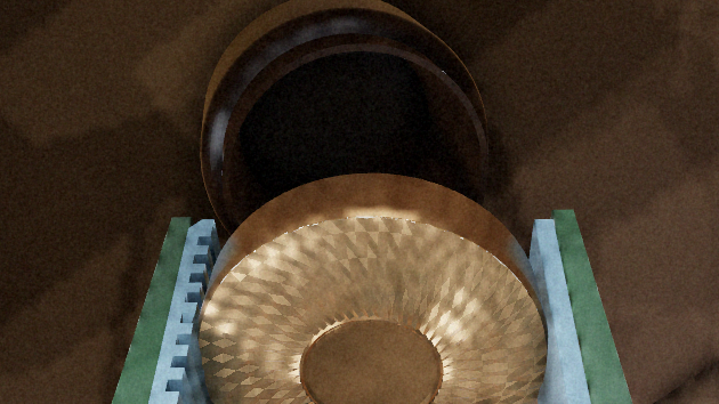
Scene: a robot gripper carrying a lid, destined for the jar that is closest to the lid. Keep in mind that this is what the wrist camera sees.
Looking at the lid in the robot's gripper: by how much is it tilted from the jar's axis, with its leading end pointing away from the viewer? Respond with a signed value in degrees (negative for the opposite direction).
-7
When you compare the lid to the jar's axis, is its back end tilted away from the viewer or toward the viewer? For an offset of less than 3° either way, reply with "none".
Away
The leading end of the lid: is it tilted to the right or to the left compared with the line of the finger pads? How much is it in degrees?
0°
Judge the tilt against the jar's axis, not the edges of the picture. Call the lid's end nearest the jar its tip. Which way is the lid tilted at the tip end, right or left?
Right
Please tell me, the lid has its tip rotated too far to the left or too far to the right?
Too far to the right.
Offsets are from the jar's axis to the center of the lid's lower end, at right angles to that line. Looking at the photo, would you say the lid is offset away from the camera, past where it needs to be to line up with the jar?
Yes
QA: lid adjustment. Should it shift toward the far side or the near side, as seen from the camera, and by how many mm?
Near side, 18.8 mm
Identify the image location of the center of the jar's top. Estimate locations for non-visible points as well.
[358, 178]
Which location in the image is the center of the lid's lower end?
[372, 316]
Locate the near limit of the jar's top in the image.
[311, 51]
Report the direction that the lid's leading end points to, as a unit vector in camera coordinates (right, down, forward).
[0.03, -0.51, 0.86]
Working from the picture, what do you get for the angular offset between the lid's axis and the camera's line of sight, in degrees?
38°
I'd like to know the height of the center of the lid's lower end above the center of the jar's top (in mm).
13.4 mm
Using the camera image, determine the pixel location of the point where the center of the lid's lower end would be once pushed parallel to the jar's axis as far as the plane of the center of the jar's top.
[360, 281]
